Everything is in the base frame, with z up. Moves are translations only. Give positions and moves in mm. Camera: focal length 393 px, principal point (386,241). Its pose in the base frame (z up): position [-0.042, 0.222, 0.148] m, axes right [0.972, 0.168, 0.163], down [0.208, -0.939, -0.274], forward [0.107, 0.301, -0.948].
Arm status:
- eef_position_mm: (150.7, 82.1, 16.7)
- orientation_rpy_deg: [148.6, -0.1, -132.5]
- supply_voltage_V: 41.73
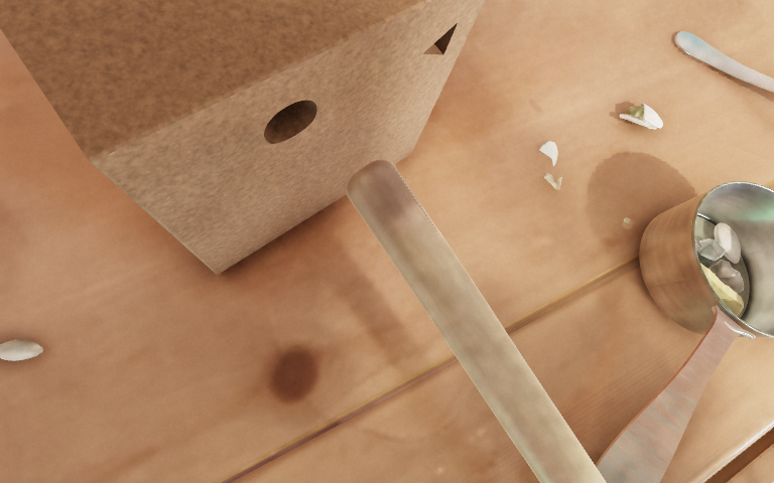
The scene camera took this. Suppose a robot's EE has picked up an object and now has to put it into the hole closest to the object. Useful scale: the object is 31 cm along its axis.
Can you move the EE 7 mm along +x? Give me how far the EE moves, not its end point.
(7.0, 0.0, 0.0)
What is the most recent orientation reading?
[148.6, -0.1, -132.5]
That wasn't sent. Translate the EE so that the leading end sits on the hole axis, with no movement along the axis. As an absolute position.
(147.7, 78.9, 10.6)
